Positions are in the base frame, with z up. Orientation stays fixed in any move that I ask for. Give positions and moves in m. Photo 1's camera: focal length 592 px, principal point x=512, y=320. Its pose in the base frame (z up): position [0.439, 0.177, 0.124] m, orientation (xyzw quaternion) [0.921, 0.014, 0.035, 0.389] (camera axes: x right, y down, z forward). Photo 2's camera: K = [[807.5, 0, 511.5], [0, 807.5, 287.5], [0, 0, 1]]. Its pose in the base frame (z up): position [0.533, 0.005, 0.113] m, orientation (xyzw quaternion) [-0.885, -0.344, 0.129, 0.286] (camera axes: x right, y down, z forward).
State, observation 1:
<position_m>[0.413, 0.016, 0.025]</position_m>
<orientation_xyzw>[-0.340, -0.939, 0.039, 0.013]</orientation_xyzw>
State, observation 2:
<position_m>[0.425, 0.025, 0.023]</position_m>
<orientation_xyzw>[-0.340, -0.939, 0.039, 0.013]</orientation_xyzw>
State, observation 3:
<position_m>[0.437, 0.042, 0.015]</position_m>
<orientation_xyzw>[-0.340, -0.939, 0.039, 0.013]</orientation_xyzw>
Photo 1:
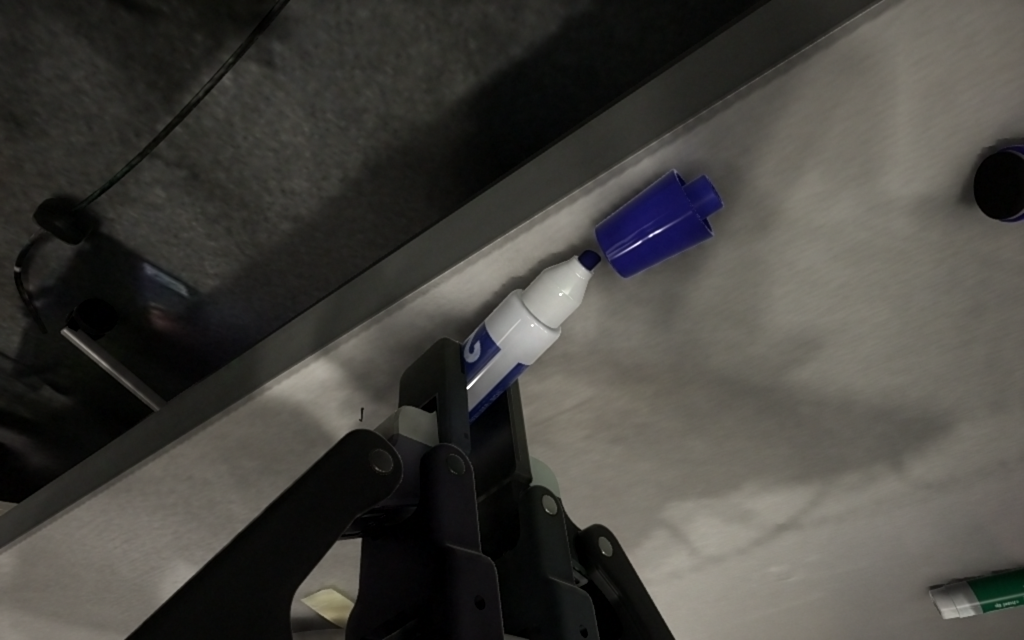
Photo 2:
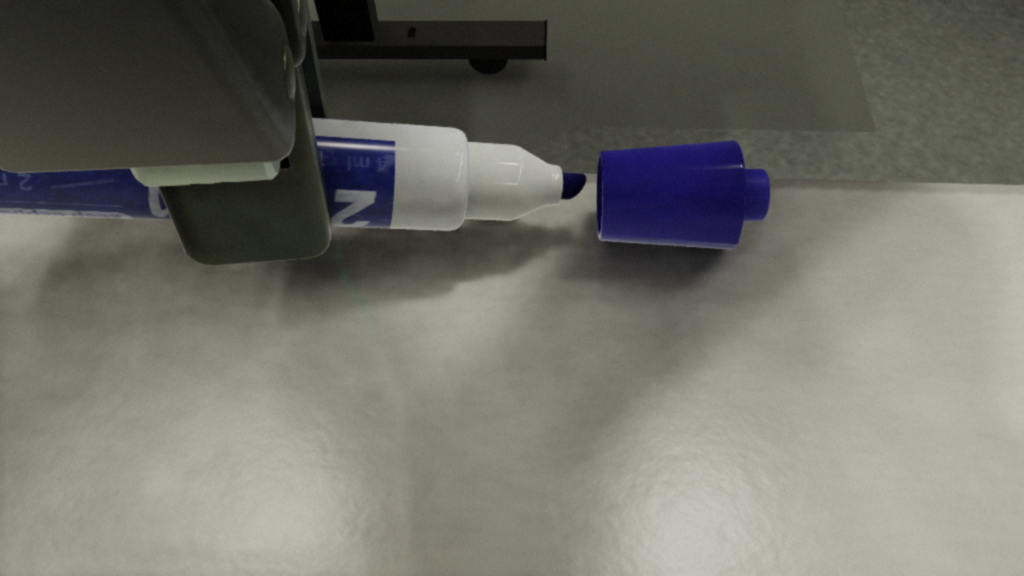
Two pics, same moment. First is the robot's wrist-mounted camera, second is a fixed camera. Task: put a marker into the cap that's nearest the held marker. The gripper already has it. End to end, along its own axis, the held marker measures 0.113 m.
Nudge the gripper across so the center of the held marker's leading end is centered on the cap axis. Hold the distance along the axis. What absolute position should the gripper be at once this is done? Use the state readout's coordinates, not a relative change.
[0.439, 0.040, 0.014]

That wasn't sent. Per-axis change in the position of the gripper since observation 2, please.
[0.012, 0.017, -0.008]
